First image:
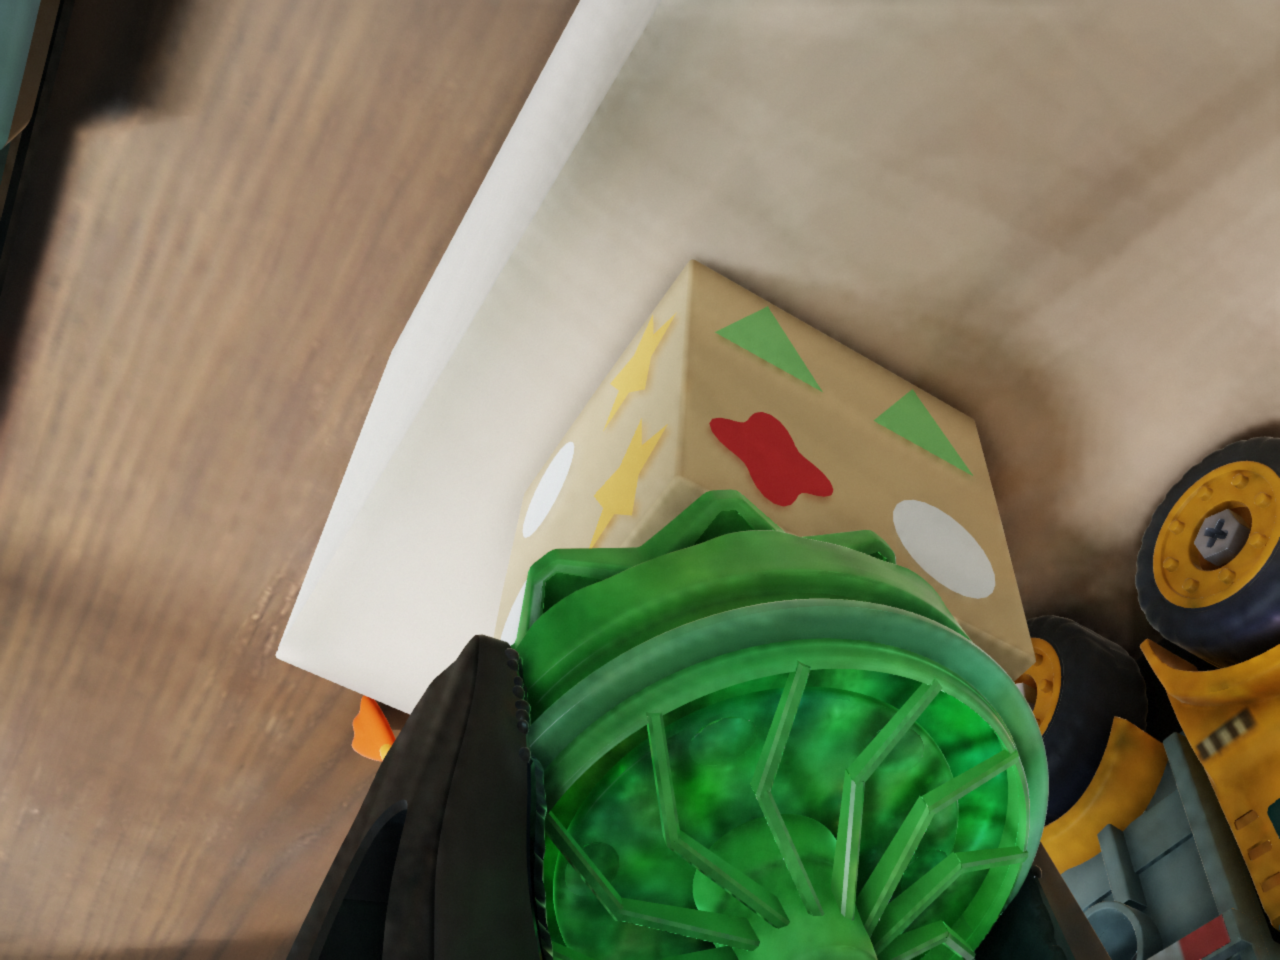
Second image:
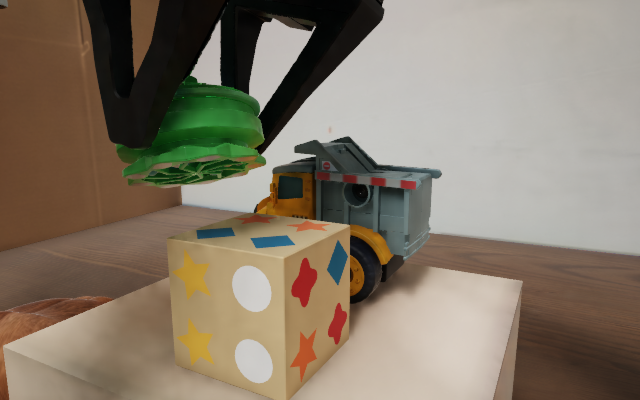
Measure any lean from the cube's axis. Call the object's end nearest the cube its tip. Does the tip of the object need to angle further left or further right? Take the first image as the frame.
Further right

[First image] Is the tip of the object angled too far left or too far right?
Too far left

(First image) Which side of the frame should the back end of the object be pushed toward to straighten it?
Left

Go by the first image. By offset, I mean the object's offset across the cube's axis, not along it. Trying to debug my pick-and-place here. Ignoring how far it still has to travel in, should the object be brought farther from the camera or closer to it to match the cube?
Farther

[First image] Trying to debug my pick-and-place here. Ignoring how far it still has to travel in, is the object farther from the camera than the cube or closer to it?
Closer

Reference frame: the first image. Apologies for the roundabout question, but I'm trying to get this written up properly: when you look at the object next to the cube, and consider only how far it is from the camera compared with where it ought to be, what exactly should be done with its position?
Move it farther from the camera

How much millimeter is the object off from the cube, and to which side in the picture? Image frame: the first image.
5.0 mm to the left

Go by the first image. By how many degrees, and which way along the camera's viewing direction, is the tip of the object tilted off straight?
9.6° away from the camera

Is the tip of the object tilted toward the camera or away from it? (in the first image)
away
